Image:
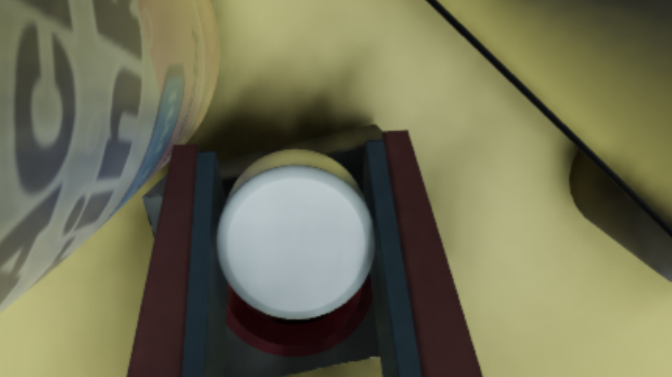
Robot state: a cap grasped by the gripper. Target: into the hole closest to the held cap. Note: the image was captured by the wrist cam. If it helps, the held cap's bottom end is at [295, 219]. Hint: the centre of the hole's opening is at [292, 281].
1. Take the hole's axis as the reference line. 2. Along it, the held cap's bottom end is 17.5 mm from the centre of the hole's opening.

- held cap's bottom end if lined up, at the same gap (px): [290, 311]
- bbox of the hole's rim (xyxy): [222, 213, 362, 345]
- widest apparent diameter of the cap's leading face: 141 px
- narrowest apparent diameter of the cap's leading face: 137 px
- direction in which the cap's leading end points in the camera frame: [0.04, -0.20, 0.98]
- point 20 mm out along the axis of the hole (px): [290, 315]
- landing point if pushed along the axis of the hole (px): [296, 199]
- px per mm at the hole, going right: 4.6
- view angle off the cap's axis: 12 degrees
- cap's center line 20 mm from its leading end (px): [295, 245]

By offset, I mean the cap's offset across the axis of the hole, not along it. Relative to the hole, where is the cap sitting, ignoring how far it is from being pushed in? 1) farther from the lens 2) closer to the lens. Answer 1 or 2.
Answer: 2

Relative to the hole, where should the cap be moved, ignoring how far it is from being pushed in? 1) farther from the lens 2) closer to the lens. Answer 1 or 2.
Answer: 1
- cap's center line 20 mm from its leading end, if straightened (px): [294, 249]
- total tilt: 2 degrees
